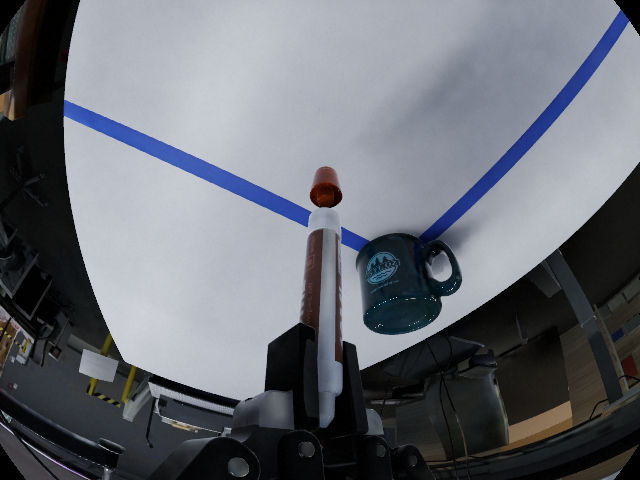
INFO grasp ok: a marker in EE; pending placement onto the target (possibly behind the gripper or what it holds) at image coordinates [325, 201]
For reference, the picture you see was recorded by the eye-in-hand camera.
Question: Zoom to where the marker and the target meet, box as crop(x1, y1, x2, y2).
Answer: crop(280, 170, 380, 270)
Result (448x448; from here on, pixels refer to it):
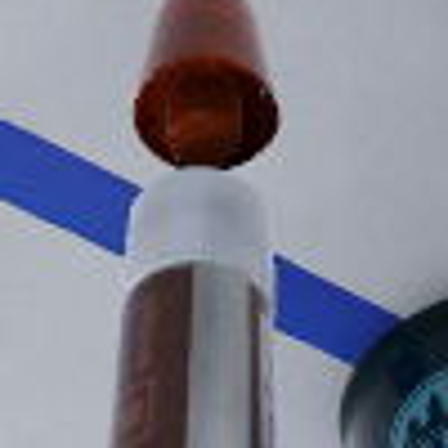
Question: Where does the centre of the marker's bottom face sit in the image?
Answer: (200, 222)
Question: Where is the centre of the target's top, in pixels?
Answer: (203, 141)
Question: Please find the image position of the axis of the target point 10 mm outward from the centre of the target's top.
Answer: (202, 191)
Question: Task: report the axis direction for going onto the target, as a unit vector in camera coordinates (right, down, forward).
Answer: [0.03, -0.69, 0.72]
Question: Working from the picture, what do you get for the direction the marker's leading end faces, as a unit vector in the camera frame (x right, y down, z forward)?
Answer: [0.04, -0.70, 0.71]
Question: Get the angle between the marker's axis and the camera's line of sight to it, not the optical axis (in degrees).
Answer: 40 degrees
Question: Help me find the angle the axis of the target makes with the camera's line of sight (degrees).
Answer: 35 degrees
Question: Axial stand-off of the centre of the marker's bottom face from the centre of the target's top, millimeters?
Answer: 5.9 mm
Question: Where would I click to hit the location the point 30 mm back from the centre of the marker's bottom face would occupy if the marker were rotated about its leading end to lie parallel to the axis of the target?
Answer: (197, 403)
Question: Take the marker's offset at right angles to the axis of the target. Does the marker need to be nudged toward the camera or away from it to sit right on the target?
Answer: Toward it
